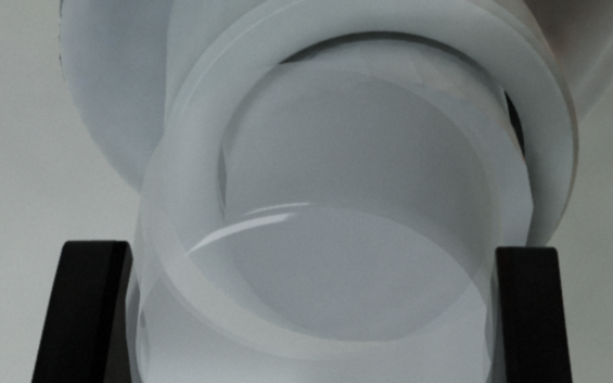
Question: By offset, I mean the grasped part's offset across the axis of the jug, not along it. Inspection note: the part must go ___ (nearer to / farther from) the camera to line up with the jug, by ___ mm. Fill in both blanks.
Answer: Farther from, 3.0 mm
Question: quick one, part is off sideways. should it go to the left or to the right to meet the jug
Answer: to the right
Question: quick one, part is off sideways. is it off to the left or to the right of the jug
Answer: to the left
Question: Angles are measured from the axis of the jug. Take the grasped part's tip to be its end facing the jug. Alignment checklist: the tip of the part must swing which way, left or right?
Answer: left
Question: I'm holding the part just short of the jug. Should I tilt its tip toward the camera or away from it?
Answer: Away from the camera.
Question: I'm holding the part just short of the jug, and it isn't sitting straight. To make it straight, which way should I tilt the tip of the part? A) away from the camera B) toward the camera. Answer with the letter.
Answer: A
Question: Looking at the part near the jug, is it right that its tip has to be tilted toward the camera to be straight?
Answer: No
